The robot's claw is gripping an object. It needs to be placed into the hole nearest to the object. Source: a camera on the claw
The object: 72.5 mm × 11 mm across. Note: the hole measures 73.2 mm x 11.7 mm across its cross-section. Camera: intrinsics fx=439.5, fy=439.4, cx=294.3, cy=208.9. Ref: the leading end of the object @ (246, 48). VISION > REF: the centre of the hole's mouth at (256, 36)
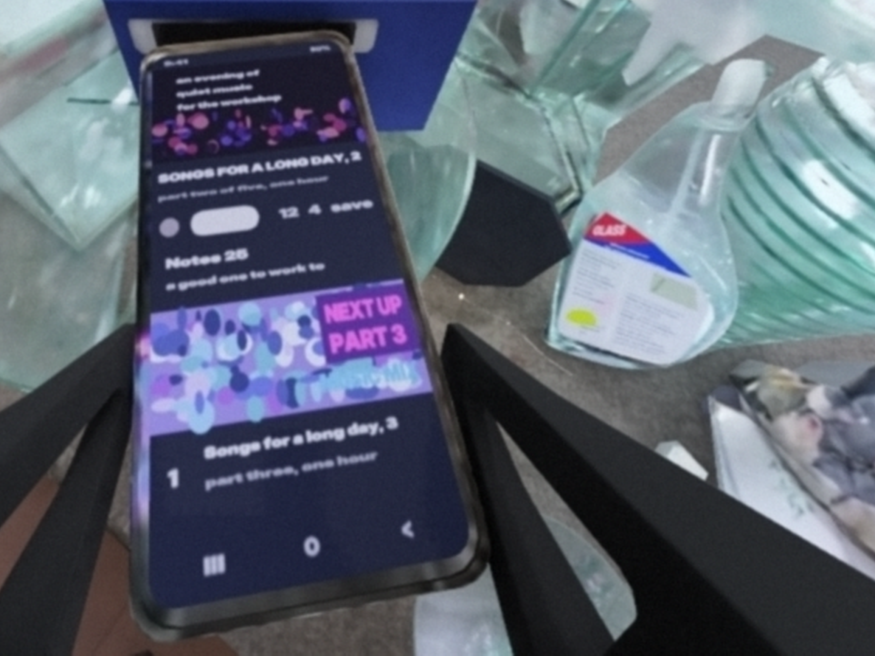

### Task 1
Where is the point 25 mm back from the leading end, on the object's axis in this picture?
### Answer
(253, 102)
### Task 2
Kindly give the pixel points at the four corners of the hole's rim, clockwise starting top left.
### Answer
(150, 22), (357, 22), (352, 49), (157, 50)
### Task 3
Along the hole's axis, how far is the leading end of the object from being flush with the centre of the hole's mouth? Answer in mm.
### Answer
6.0 mm
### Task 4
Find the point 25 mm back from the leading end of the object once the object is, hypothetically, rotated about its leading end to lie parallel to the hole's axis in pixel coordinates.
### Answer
(247, 98)
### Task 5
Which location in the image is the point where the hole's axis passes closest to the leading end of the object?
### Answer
(256, 47)
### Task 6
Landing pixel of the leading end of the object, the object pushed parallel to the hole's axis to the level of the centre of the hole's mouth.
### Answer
(246, 38)
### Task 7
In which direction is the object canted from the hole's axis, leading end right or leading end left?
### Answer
Left
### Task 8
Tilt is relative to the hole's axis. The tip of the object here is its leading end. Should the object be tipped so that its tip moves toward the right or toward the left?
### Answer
Its tip should move toward the right.
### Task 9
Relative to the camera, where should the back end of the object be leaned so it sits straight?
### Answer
Toward the camera
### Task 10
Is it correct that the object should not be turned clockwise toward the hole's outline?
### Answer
No
